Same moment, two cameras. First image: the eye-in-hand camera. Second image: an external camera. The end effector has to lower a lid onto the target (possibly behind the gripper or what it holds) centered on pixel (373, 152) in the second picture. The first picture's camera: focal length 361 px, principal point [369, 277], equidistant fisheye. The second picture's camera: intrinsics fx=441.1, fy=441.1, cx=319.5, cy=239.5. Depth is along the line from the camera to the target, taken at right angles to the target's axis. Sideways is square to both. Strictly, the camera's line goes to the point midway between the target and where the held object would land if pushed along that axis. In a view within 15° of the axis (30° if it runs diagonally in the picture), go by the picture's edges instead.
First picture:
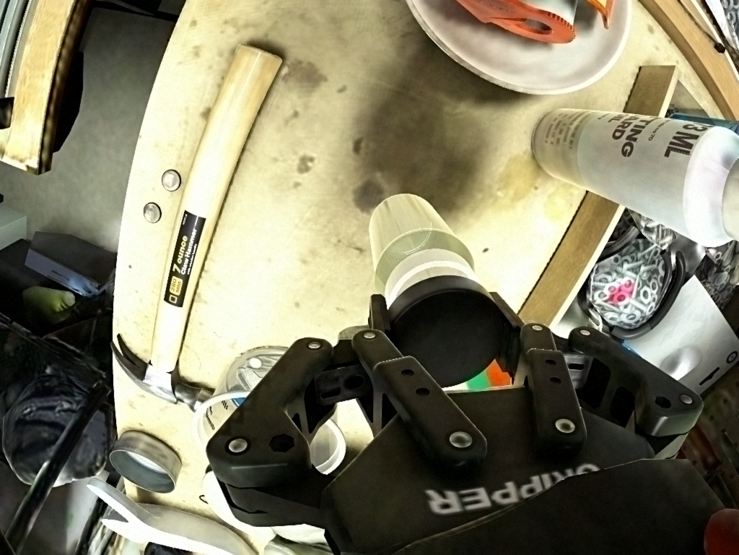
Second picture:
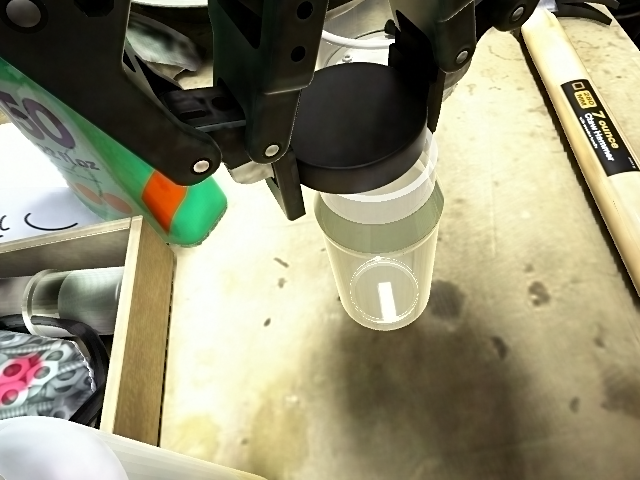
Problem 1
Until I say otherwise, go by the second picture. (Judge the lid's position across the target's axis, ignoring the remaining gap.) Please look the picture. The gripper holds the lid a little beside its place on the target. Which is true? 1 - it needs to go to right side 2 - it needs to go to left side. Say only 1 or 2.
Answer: 1
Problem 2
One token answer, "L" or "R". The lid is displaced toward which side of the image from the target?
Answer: L
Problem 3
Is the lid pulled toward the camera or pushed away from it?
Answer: pushed
